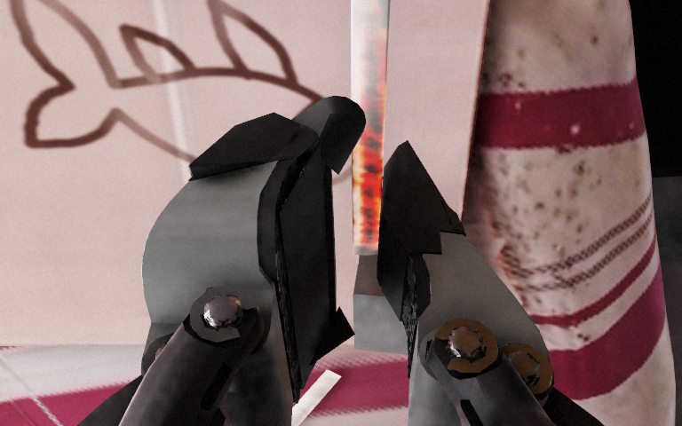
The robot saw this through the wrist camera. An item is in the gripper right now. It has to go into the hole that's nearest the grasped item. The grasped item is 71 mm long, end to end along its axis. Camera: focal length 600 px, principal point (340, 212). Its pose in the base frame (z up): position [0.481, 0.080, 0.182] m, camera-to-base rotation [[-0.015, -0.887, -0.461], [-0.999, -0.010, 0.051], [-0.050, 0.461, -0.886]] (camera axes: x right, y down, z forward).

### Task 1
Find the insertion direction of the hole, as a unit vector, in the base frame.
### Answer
[-0.95, 0.00, -0.32]
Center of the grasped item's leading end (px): (366, 253)
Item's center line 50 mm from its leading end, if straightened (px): (366, 78)
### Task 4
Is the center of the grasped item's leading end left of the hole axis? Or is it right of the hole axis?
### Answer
Left
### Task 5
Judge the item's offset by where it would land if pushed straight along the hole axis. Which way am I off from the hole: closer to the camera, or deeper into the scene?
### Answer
Closer to the camera.
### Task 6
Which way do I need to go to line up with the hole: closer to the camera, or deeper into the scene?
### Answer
Deeper into the scene.
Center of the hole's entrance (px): (394, 268)
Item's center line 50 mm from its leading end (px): (368, 76)
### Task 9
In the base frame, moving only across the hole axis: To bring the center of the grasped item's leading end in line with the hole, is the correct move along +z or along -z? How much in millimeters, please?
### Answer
-z, 1.5 mm
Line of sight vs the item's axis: 40°
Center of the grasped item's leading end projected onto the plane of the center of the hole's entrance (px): (366, 273)
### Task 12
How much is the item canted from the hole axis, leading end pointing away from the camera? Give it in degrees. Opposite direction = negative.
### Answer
-1
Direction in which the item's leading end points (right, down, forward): [0.02, 0.70, 0.71]
